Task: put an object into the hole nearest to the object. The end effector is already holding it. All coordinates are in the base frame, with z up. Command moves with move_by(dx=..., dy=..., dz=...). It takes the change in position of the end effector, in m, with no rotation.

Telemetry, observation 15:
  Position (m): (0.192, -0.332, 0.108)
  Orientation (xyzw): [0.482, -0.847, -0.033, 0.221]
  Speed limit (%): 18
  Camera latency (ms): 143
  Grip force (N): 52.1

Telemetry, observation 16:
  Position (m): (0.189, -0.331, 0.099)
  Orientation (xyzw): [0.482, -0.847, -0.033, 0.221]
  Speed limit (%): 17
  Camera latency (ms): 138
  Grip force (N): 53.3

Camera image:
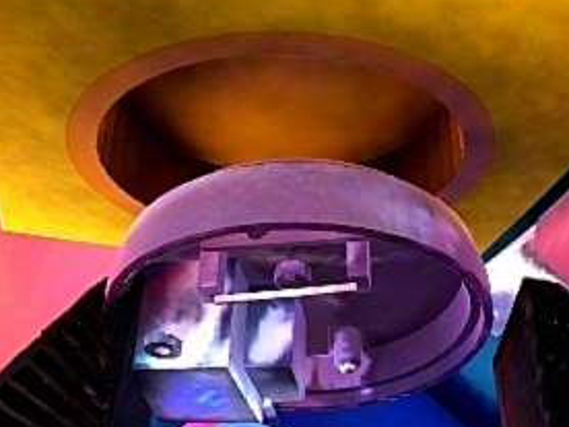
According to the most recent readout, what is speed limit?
17%

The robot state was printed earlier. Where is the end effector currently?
(0.189, -0.331, 0.099)
